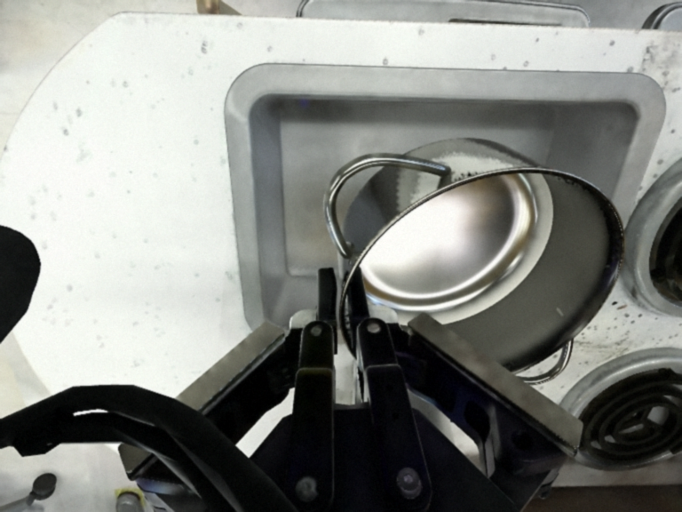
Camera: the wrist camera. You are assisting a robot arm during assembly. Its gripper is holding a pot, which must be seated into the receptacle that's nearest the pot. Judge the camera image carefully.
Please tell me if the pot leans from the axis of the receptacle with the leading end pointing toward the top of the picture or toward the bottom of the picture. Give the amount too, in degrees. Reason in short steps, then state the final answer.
Leading end at (436, 233)
50 mm back along its center line: (471, 287)
If it were straight, that would be at (464, 274)
The difference has a component of 14.3 px toward the bottom of the picture
At about 1.88 px/mm, that's 14.3 / 1.88 = 7.6 mm
Its back end leans asin(7.6 / 50) = 9° that way, so its leading end points toward the top of the picture
=> 9 degrees up
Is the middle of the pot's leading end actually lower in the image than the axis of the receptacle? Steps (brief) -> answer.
Leading end at (436, 233), receptacle at (431, 230)
Gap along the axis ≈ 23.9 mm
Pushed straight in, it lands at (427, 219)
Its miss has a component of 10.8 px toward the top of the picture
Scale that way ≈ 1.46 px/mm
Offset = 10.8 / 1.46 = 7.4 mm
=> no
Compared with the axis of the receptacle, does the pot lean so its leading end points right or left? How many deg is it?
5 degrees left
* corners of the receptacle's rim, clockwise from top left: (245, 92), (645, 101), (567, 329), (264, 330)
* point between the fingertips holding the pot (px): (341, 281)
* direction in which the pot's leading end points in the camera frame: [-0.12, -0.56, 0.82]
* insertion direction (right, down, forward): [-0.03, -0.44, 0.90]
